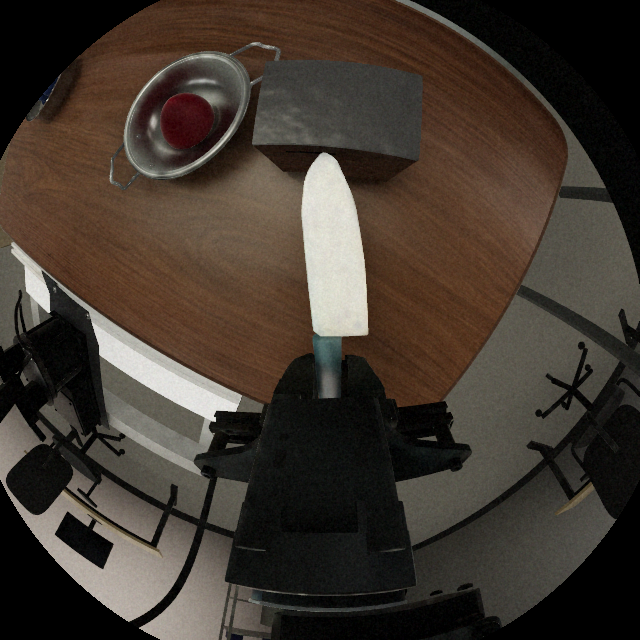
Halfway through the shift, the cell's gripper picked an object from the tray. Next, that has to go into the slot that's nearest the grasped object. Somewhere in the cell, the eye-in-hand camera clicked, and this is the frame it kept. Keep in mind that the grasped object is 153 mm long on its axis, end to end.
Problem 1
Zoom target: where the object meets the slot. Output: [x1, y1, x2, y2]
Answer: [210, 50, 480, 320]
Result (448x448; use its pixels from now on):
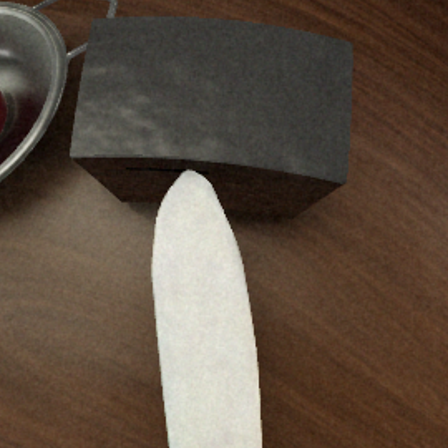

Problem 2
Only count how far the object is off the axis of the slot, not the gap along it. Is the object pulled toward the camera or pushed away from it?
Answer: pulled

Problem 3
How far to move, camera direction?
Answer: 9.9 mm away from the camera.

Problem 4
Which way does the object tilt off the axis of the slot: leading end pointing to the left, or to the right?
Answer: Left

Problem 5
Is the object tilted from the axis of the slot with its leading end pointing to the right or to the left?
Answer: Left

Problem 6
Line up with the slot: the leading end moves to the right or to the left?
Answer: Left

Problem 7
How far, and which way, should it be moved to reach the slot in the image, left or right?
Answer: 6.0 mm left

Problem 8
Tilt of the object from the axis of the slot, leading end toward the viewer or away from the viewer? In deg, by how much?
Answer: Away, 1 degree

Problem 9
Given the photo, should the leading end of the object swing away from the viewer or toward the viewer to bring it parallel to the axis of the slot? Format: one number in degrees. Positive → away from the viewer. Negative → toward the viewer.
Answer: -1

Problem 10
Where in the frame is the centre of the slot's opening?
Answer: (166, 170)

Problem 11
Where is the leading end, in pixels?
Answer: (189, 170)

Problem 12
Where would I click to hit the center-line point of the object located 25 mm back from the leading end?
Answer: (196, 263)

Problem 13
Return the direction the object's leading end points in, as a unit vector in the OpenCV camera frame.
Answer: [-0.07, -0.92, -0.38]

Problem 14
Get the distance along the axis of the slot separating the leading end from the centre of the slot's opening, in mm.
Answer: 2.2 mm

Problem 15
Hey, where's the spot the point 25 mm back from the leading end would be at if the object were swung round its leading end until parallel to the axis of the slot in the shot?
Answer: (180, 262)

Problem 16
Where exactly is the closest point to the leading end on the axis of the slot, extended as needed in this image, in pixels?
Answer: (166, 177)

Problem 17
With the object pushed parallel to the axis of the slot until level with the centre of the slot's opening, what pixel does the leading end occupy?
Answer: (190, 162)
